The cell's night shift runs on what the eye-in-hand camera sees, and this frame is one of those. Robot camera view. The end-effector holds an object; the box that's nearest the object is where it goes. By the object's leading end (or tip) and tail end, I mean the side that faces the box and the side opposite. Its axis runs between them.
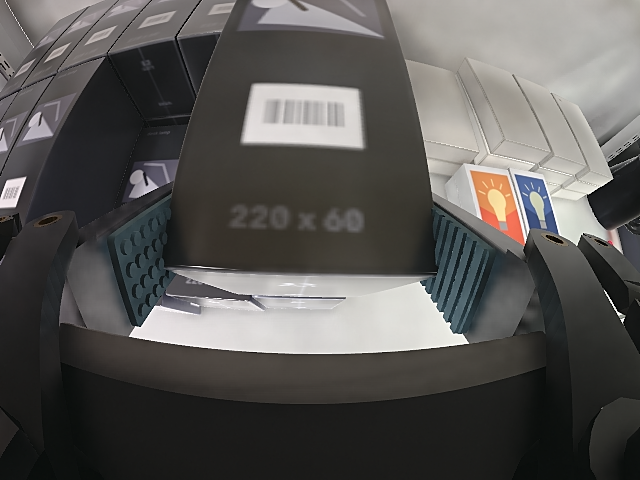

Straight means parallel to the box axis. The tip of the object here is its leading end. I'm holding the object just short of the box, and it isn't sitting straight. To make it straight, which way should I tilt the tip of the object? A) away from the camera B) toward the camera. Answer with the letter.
B

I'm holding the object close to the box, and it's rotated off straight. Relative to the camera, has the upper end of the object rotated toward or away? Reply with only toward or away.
toward

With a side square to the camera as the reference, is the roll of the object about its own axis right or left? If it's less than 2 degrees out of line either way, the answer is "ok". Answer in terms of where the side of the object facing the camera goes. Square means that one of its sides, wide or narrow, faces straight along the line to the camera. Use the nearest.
ok

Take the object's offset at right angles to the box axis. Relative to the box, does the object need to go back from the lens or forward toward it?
Back from the lens, 4.6 mm.

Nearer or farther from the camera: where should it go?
farther

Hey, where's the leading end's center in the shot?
(302, 156)

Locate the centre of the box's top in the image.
(302, 190)

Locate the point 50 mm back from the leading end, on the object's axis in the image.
(305, 108)

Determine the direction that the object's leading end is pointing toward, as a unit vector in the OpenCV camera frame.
[-0.09, 0.25, 0.96]

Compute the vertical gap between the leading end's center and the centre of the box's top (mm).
57.4 mm

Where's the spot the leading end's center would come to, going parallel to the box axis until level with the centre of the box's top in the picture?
(301, 194)
